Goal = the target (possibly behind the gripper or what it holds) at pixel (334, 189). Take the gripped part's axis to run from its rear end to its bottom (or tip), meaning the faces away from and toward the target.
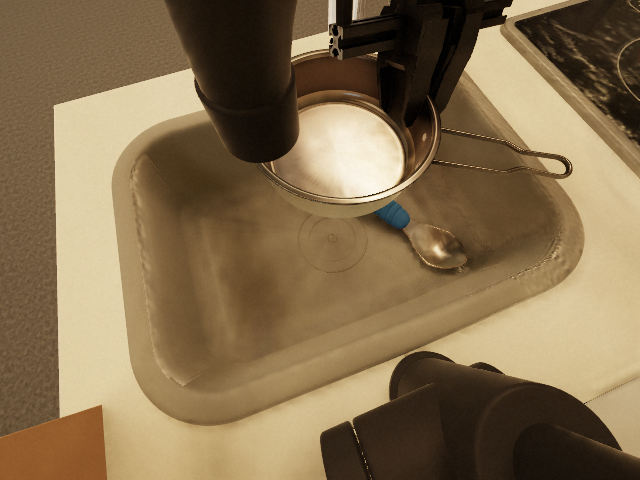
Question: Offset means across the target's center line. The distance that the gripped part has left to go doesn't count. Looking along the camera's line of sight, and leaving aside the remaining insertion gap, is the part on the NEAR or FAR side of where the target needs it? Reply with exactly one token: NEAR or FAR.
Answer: FAR

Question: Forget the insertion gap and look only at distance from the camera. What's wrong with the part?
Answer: Too far from the camera.
